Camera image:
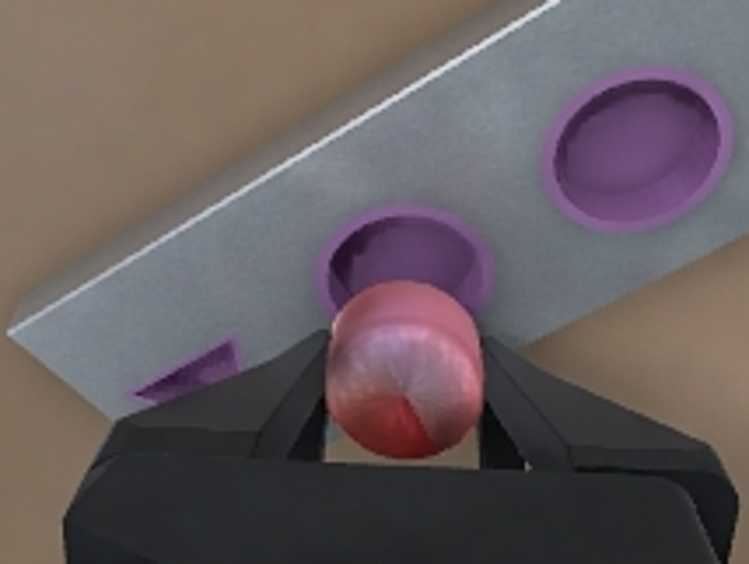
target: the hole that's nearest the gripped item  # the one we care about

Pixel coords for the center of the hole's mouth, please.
[405, 280]
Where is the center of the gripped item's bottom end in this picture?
[404, 350]
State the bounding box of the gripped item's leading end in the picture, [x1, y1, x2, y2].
[330, 281, 479, 416]
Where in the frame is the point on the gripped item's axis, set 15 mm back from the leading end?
[403, 389]
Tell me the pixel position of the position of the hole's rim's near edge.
[399, 215]
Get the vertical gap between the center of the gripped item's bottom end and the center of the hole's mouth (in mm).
6.9 mm
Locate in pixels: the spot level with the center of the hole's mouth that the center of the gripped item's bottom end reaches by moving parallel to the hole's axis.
[402, 328]
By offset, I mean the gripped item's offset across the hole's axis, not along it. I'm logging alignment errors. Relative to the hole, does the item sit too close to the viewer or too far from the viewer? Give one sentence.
It sits too far from the viewer.
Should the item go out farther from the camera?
No
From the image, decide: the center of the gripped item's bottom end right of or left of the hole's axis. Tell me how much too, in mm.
Left, 1.5 mm
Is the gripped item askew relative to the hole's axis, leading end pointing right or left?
Right
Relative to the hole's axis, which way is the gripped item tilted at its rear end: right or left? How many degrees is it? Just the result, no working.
Left, 3°
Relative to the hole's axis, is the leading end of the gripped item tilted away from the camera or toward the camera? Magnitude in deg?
Away, 13°
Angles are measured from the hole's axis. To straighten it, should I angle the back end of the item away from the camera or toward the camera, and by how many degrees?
Away from the camera, 13 degrees
